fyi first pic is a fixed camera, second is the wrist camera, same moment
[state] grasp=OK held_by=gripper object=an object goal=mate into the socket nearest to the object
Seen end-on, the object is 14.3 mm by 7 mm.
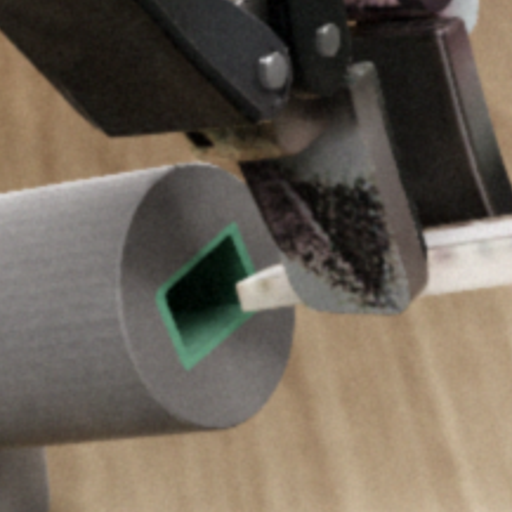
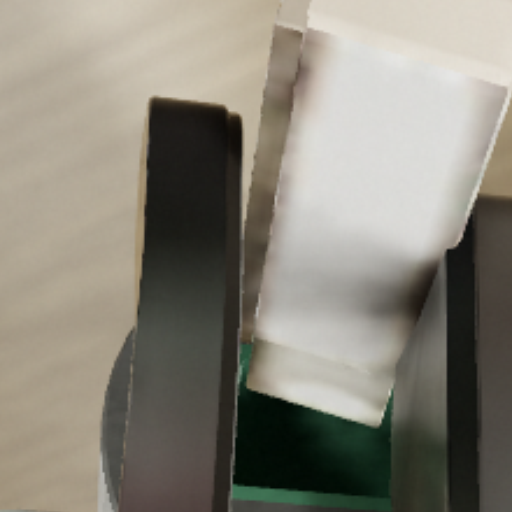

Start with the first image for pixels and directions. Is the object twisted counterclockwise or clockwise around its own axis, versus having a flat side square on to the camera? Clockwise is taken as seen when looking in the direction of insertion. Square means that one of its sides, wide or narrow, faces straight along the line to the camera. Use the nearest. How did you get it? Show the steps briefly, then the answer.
Across its leading end, its midline runs from [256, 273] to [264, 302]
Square to the camera, that would run from [258, 272] to [262, 302]
So it's rolled about 11° counterclockwise
So: Counterclockwise
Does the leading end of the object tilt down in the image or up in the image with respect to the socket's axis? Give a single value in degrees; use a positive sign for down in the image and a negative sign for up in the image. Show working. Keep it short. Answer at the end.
Leading end at [260, 287]
30 mm back along its center line: [421, 264]
If it were straight, that would be at [420, 266]
The difference has a component of 2.4 px up in the image
At about 7.01 px/mm, that's 2.4 / 7.01 = 0.3 mm
Its back end leans asin(0.3 / 30) = 1° that way, so its leading end points down in the image
So: 1
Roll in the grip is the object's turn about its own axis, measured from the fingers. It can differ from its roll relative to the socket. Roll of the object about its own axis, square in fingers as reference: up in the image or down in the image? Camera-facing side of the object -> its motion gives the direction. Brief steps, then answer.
Across its leading end, its midline runs from [256, 273] to [264, 302]
Square in the fingers, that would run from [254, 274] to [266, 300]
So it's rolled about 13° up in the image
So: Up
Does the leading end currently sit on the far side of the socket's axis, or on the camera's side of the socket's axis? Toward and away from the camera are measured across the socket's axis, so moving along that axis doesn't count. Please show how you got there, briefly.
The first image: leading end at [260, 287], socket at [210, 295]
The second image: leading end at [319, 385], socket at [341, 433]
Let g be the gap along the axis, d the offset away from the first image's camera, and s the offset downward in the first image
s ≈ -0.2 mm
In the first image it looks 7.6 mm out along the axis: 0.76 g + 0.65 d = 7.6
In the second image it looks -2.9 mm across the axis (right is positive): -0.98 d + 0.2 s = -2.9
Solving: g = 7.5 mm, d = 2.9 mm
So: Far side
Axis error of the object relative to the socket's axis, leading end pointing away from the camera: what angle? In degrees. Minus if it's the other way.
0
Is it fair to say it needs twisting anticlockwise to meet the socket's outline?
Yes
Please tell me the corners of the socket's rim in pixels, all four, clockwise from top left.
[161, 290], [230, 233], [258, 300], [189, 359]
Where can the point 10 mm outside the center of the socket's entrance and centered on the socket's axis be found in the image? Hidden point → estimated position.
[261, 289]
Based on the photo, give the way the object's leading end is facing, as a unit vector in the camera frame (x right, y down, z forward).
[-0.73, 0.09, 0.68]
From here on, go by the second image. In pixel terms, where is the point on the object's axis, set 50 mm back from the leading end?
[396, 79]
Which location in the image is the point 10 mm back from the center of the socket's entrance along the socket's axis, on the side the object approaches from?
[355, 388]
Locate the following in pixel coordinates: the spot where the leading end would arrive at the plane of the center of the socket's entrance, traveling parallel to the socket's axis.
[309, 419]
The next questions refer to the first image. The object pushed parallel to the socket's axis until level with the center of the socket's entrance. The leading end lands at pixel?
[222, 292]
